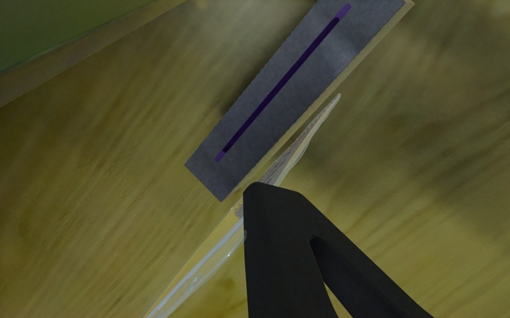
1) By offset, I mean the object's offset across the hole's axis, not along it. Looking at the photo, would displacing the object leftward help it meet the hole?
Yes
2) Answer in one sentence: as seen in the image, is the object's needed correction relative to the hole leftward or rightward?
Its needed correction is leftward.
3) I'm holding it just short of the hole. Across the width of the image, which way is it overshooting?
To the right.
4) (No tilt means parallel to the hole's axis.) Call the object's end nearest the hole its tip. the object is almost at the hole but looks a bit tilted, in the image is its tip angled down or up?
its tip is angled up.
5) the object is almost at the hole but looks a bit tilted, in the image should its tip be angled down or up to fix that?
its tip should be angled down.
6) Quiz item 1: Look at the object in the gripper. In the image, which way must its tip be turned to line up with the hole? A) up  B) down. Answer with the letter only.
B
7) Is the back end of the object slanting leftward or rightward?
It slants rightward.
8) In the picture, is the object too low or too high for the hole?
It's too low in the picture.
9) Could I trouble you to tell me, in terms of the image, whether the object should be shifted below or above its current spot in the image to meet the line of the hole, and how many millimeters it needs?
Above, 27 mm
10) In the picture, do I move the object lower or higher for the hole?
Move it higher in the picture.
